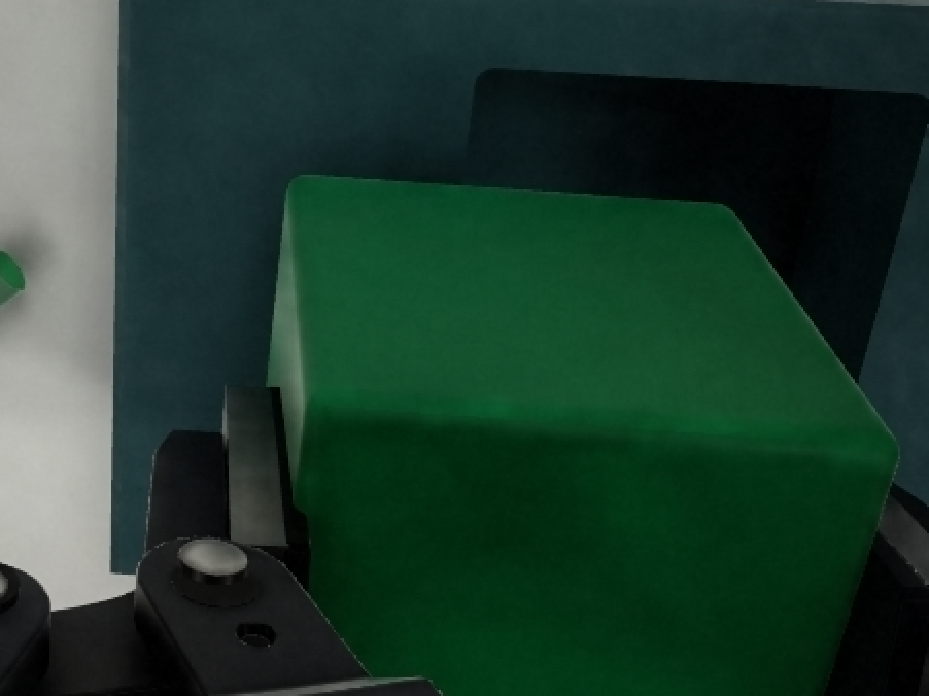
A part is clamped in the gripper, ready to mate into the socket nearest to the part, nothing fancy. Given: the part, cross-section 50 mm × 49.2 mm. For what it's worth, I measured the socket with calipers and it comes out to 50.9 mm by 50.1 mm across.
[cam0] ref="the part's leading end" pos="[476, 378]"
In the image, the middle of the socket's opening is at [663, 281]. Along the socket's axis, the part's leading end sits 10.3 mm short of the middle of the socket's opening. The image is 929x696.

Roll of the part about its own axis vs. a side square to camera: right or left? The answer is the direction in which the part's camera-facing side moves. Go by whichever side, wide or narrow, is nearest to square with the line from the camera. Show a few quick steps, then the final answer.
Across its leading end, its midline runs from [268, 363] to [685, 393]
Square to the camera, that would run from [276, 430] to [686, 324]
So it's rolled about 22° right
Answer: Right
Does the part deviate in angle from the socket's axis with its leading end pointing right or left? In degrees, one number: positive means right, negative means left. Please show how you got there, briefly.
Leading end at [476, 378]
50 mm back along its center line: [556, 662]
If it were straight, that would be at [518, 666]
The difference has a component of 37.8 px right
At about 11.42 px/mm, that's 37.8 / 11.42 = 3.3 mm
Its rear end leans asin(3.3 / 50) = 4° that way, so its leading end points left
Answer: -4
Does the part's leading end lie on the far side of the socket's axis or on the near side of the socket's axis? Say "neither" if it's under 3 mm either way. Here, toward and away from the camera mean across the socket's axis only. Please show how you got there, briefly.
Leading end at [476, 378], socket at [663, 281]
Gap along the axis ≈ 10.3 mm
Pushed straight in, it lands at [469, 335]
Its miss has a component of 7.3 px to the far side
Scale that way ≈ 7.2 px/mm
Offset = 7.3 / 7.2 = 1.0 mm
Answer: neither
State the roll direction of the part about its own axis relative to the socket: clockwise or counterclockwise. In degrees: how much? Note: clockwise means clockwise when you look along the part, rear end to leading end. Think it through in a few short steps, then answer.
Across its leading end, its midline runs from [268, 363] to [685, 393]
Matched to the socket, that would run from [267, 368] to [686, 388]
So it's rolled about 2° clockwise
Answer: Clockwise, 2°
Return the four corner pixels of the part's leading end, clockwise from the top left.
[288, 168], [732, 199], [644, 565], [250, 535]
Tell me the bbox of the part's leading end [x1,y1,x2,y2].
[250, 168, 732, 565]
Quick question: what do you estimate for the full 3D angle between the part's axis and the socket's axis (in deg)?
4°
